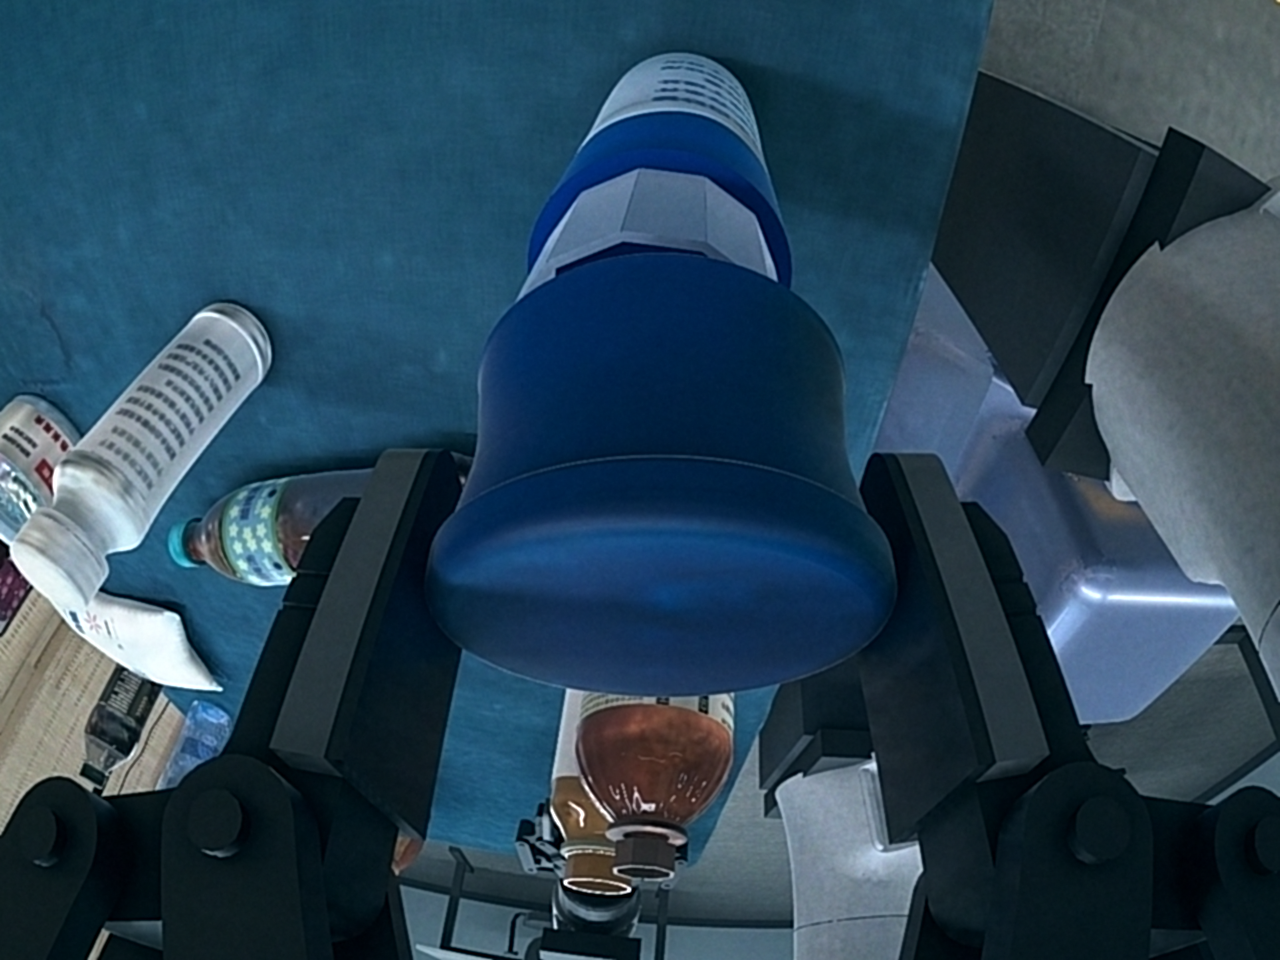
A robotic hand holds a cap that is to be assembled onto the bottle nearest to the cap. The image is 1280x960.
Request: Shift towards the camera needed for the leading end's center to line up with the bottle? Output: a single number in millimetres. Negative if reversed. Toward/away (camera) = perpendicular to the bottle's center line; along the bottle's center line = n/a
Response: 0.1
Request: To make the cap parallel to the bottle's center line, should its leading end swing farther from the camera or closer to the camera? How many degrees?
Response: 13 degrees farther
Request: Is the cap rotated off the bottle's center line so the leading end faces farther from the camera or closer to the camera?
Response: closer
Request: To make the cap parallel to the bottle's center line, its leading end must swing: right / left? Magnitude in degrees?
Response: 4 degrees right
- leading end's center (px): x=661, y=398
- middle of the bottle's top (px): x=646, y=367
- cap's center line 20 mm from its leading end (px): x=661, y=536
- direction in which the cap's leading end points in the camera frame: [0.02, -0.83, 0.56]
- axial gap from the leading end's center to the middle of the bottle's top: 6.8 mm
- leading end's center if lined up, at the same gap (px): x=642, y=395
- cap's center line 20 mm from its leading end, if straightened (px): x=651, y=510
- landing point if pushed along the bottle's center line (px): x=664, y=369
